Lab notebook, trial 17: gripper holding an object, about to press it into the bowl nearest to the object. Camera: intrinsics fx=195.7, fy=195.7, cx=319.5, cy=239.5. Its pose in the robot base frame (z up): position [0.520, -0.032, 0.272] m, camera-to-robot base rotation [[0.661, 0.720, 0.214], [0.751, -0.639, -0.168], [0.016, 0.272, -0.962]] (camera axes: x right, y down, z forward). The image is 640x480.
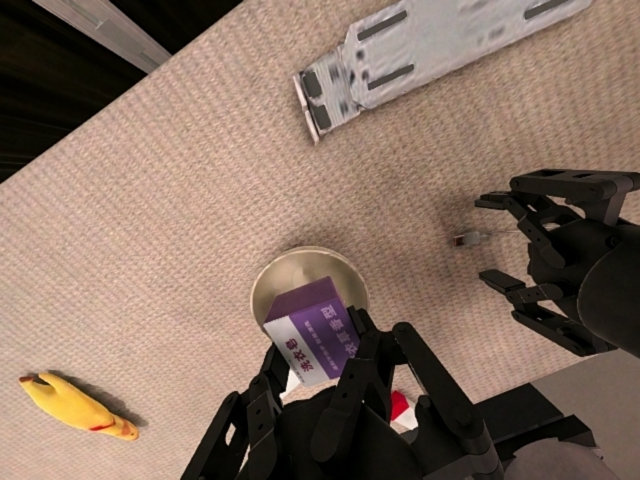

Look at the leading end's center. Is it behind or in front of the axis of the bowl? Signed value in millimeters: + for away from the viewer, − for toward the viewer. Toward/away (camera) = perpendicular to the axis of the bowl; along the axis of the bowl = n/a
6.7

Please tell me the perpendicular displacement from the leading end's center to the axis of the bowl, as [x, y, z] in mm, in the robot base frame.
[-10.0, -0.9, 0.0]

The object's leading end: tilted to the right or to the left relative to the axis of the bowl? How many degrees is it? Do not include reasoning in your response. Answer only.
right, 2.0 degrees

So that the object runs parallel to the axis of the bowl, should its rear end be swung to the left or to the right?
right

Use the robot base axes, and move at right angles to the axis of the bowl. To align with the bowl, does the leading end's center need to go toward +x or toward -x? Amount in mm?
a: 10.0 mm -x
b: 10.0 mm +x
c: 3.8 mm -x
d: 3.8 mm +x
a

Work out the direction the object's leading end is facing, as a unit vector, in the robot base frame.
[0.03, 0.02, -1.00]

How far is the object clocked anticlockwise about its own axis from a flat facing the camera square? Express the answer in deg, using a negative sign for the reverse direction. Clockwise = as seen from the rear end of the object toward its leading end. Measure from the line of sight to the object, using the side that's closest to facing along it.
29.0
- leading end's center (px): (317, 313)
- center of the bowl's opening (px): (310, 306)
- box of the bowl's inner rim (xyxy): [252, 252, 367, 352]
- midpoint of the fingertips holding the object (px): (318, 329)
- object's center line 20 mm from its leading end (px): (316, 327)
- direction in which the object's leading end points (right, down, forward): [0.02, -0.27, 0.96]
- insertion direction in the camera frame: [-0.02, -0.27, 0.96]
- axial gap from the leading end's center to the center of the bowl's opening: 1.6 mm
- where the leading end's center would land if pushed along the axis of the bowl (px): (317, 312)
